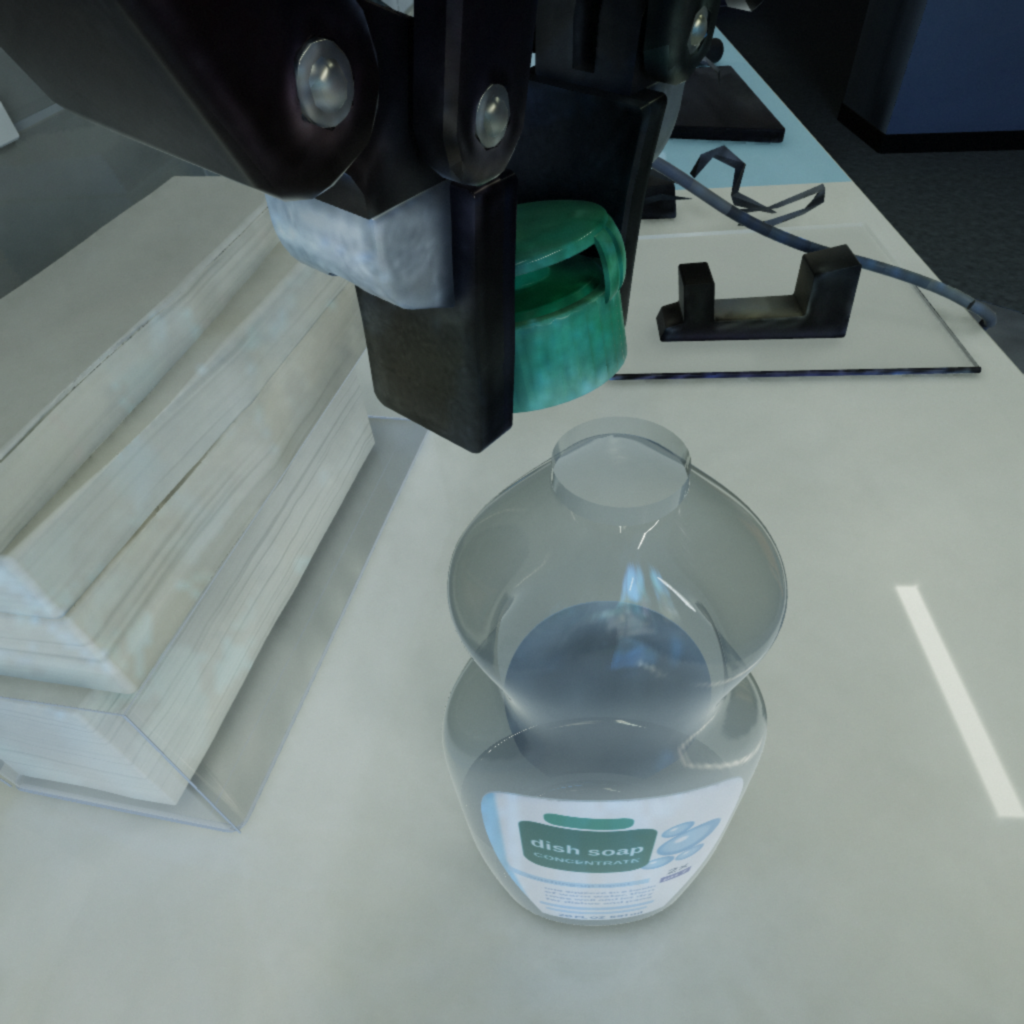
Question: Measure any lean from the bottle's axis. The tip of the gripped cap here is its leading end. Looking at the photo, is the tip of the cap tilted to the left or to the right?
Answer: To the right.

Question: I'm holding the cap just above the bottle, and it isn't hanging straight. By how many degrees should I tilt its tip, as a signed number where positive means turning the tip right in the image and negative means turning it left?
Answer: -8.9°

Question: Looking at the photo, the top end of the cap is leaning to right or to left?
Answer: left

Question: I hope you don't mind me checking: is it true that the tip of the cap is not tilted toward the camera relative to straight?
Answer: No

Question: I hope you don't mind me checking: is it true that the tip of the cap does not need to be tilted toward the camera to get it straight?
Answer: Yes

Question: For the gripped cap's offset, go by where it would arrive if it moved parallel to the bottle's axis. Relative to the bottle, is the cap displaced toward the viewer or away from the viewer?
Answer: Away from the viewer

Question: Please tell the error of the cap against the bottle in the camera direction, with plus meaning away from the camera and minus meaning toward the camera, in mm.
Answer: +6 mm

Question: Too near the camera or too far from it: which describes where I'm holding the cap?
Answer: Too far from it.

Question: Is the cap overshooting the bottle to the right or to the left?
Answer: left
